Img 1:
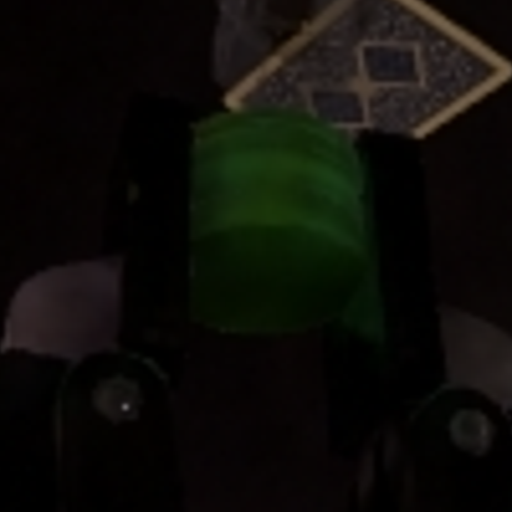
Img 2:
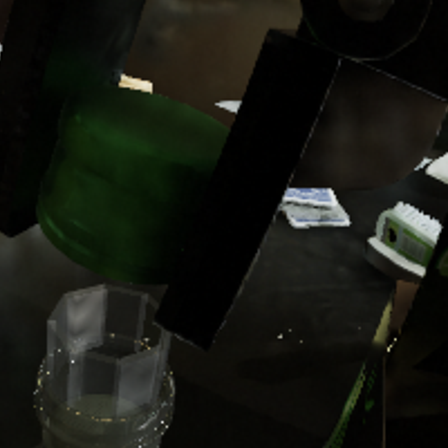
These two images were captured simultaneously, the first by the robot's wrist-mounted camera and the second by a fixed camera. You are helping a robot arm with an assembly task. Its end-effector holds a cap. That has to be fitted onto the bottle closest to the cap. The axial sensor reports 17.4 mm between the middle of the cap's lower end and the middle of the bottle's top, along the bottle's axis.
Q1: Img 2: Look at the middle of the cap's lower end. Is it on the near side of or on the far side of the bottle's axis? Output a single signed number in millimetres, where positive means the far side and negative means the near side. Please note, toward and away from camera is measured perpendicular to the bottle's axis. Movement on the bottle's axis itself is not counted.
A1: -0.2
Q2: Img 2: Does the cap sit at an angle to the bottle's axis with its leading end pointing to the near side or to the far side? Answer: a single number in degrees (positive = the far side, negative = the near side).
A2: 1
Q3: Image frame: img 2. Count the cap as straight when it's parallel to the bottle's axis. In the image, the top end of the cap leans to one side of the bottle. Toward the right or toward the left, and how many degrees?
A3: Toward the right, 12°
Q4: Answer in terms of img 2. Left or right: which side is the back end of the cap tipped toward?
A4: Right
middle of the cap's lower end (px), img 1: (261, 170)
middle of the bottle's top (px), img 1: (281, 70)
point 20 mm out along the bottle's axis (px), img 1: (256, 185)
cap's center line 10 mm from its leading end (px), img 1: (263, 234)
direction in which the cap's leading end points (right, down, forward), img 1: [0.00, -0.80, 0.60]
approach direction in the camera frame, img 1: [0.20, -0.80, 0.57]
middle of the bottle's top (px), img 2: (111, 320)
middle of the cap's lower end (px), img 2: (122, 229)
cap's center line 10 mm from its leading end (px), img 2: (143, 169)
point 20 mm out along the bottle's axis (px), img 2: (122, 212)
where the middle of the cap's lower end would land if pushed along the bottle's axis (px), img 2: (112, 321)
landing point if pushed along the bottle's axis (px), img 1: (282, 71)
